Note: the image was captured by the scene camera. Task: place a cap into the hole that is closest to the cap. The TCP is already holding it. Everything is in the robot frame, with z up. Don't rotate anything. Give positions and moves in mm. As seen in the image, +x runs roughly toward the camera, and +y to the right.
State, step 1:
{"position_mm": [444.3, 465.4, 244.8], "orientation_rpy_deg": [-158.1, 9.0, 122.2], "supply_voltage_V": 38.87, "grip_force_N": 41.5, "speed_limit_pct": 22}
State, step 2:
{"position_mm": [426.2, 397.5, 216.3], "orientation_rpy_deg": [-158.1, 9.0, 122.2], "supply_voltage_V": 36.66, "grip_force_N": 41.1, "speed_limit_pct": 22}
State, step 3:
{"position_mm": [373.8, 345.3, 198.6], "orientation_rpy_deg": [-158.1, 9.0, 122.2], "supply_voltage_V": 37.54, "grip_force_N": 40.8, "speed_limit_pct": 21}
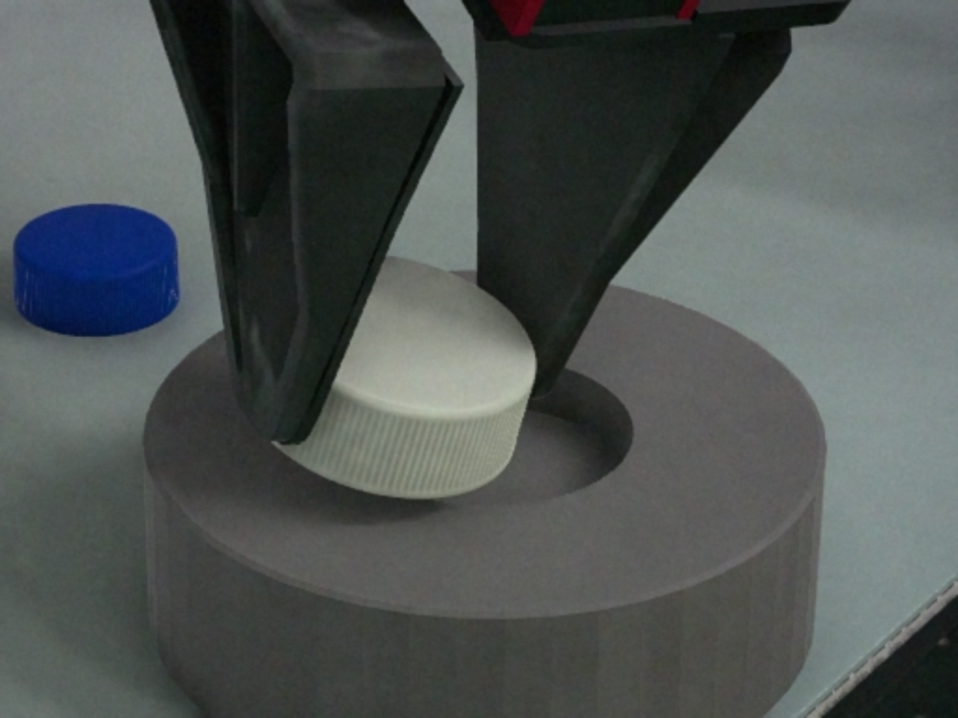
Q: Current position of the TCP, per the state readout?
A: [373.8, 345.3, 198.6]
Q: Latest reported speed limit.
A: 21%
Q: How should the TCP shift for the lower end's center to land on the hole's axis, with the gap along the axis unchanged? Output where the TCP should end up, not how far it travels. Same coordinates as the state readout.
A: [364.5, 361.9, 198.6]
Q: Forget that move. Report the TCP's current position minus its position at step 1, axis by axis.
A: [-70.5, -120.1, -46.2]
